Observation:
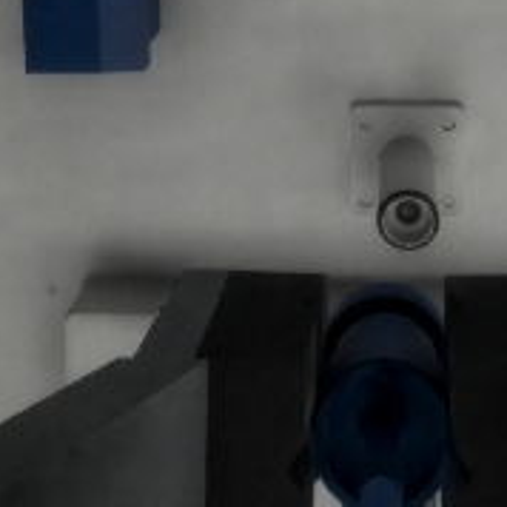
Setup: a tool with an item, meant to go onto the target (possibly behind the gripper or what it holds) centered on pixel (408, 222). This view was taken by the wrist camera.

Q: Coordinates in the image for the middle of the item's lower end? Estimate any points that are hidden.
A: (386, 349)
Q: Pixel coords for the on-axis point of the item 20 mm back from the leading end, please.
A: (380, 476)
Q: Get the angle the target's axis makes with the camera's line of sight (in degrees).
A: 32.1°
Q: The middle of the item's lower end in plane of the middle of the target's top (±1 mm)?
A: No
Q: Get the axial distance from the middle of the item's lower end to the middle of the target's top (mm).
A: 17.3 mm
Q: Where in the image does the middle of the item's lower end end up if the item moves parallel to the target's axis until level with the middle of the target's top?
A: (388, 250)
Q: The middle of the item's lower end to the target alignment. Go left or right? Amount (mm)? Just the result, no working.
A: Right, 2.7 mm
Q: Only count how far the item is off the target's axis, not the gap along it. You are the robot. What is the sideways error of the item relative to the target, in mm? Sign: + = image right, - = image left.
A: -2.7 mm
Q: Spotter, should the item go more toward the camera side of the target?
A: Yes
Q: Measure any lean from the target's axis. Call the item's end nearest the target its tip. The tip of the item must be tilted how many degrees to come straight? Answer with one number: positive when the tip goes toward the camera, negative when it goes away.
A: +12.5°
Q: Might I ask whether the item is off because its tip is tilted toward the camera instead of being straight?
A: No
